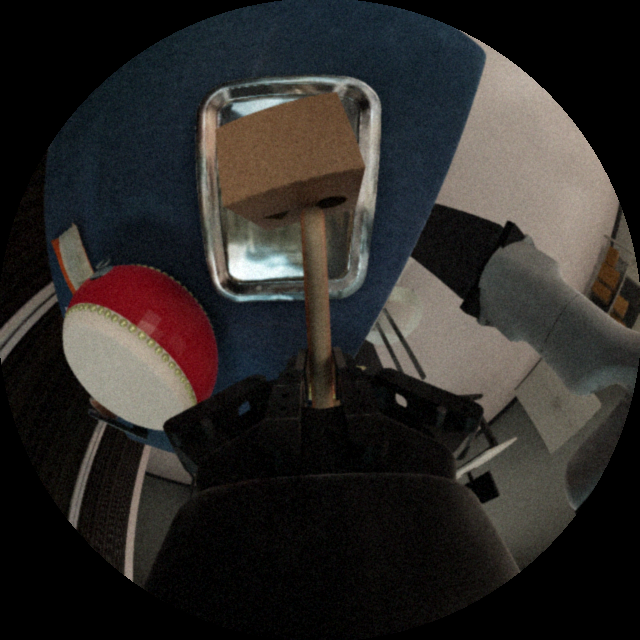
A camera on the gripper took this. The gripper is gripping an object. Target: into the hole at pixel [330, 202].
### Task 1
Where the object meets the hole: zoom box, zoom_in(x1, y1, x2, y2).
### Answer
zoom_in(260, 190, 370, 300)
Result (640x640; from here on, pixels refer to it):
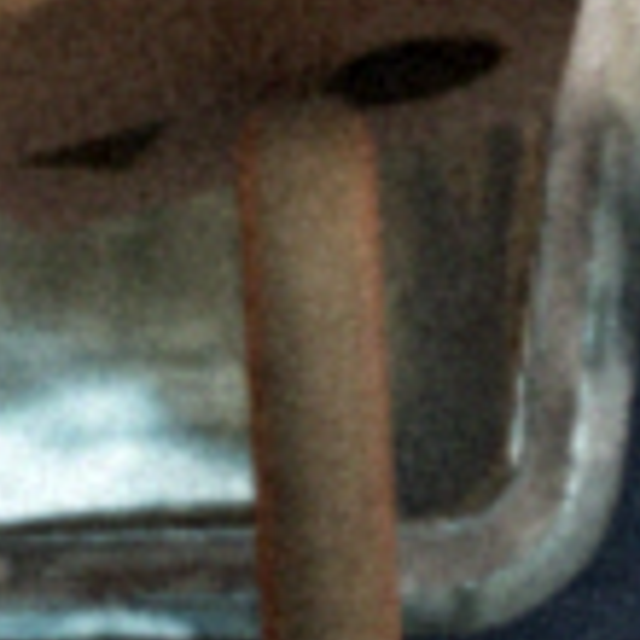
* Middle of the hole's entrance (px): (410, 72)
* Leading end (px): (302, 104)
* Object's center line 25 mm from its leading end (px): (313, 312)
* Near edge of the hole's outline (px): (406, 41)
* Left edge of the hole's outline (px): (318, 93)
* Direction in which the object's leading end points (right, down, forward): [-0.05, -0.99, -0.16]
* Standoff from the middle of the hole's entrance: 1.6 mm
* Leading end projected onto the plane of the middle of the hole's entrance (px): (299, 92)
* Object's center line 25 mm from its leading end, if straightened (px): (351, 308)
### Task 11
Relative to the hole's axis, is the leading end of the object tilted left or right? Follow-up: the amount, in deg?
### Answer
9° right
